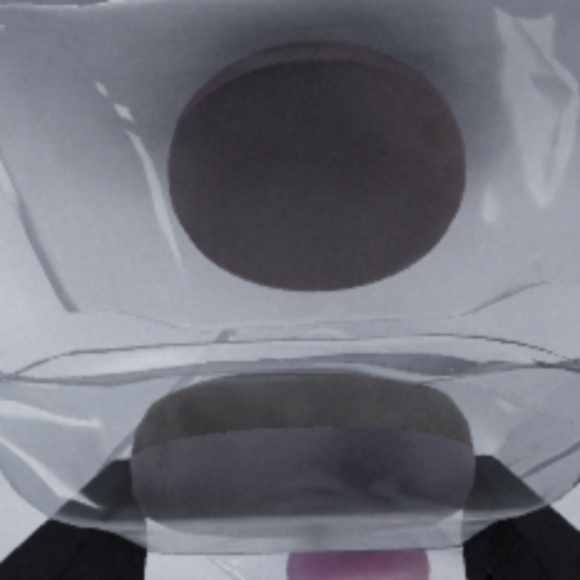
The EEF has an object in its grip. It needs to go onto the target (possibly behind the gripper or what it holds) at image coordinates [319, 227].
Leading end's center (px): (300, 391)
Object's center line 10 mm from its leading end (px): (301, 470)
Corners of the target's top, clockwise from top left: (98, 97), (523, 69), (480, 321), (177, 338)
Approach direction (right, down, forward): [-0.02, -0.83, 0.56]
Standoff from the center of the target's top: 22.0 mm
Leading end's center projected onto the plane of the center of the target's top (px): (297, 254)
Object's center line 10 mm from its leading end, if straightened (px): (301, 463)

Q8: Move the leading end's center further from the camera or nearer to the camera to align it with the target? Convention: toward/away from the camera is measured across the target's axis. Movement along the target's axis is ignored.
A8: Nearer

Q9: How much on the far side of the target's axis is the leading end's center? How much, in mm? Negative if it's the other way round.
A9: 5.7

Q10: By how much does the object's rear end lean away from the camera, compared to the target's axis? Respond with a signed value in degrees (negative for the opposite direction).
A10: 16

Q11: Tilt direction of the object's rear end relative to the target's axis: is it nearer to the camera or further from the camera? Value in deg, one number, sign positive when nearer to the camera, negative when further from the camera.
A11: -16

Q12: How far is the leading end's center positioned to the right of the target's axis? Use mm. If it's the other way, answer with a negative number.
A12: -3.3

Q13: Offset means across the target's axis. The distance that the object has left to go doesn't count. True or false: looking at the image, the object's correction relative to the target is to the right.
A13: True

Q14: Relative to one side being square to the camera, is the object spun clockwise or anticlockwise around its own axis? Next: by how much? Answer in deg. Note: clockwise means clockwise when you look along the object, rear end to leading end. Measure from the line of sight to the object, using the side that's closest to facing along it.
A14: Anticlockwise, 2 degrees

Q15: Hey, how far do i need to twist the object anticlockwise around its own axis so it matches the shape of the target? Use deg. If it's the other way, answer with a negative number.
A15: 2
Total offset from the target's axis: 6.6 mm
